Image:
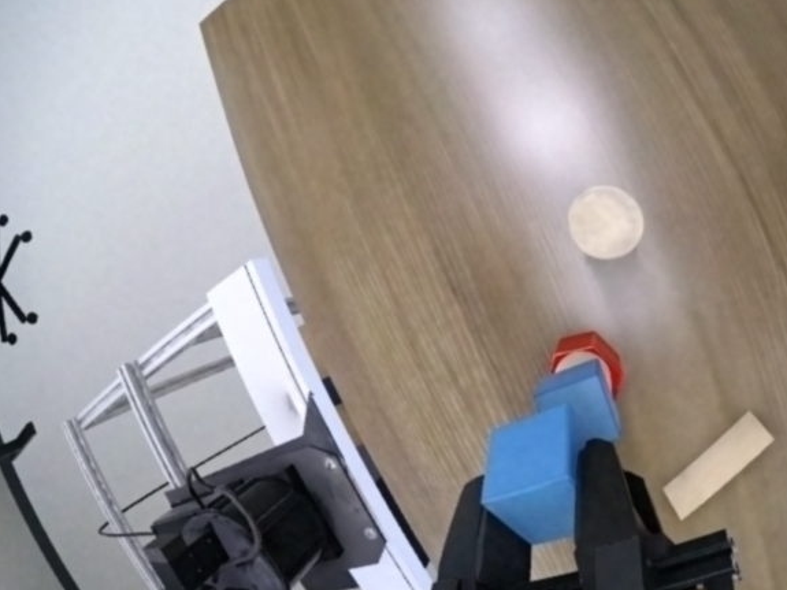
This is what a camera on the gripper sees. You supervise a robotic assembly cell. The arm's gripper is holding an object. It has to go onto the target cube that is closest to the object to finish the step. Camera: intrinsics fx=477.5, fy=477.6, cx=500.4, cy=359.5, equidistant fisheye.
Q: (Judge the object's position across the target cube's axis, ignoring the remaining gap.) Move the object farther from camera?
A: Yes
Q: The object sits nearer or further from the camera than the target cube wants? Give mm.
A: Nearer, 3 mm.
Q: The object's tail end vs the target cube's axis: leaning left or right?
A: right
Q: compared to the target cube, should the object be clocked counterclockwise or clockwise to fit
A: clockwise
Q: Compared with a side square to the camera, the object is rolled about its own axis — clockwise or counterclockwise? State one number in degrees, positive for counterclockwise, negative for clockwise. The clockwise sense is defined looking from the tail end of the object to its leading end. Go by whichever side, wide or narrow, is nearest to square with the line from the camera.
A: 30
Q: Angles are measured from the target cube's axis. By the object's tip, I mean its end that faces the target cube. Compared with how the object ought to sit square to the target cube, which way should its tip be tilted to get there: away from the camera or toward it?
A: Away from the camera
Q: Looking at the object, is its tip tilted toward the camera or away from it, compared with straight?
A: toward
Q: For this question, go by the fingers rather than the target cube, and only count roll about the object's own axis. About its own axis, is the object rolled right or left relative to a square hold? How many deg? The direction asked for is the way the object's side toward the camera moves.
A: right, 3°
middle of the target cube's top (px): [577, 418]
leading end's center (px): [550, 442]
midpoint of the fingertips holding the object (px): [550, 470]
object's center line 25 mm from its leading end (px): [549, 506]
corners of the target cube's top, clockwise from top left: [531, 396], [598, 373], [622, 438], [556, 459]
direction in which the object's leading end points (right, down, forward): [0.08, -0.65, 0.76]
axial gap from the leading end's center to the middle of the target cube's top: 33 mm
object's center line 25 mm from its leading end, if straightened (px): [542, 477]
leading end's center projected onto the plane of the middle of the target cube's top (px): [558, 408]
